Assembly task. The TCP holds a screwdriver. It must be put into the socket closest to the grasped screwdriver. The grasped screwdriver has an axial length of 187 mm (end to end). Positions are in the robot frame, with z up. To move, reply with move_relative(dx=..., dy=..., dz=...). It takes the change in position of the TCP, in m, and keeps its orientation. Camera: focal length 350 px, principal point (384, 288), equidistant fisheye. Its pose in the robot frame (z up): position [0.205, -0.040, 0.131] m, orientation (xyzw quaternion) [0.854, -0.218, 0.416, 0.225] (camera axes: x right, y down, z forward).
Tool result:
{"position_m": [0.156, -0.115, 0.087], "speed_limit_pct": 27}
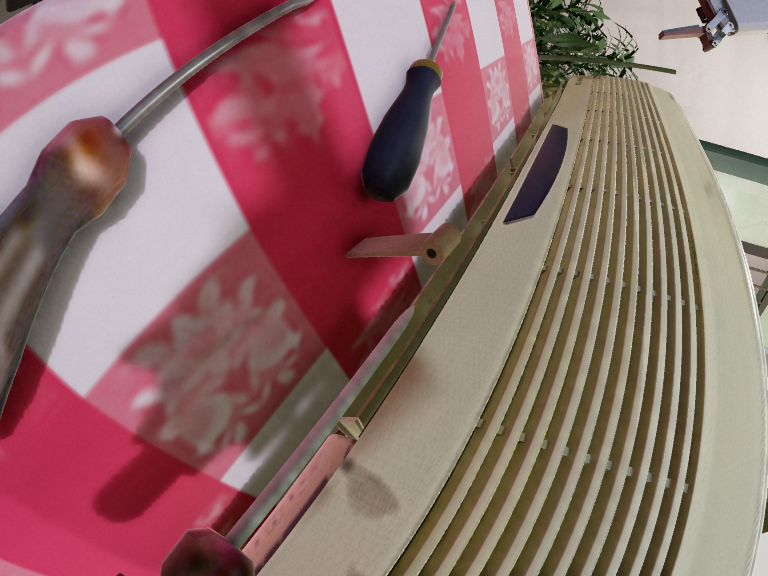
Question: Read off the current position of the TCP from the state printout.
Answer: [0.156, -0.115, 0.087]
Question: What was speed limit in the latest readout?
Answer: 27%
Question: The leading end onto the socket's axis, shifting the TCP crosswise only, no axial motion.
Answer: move_relative(dx=0.000, dy=0.003, dz=-0.010)
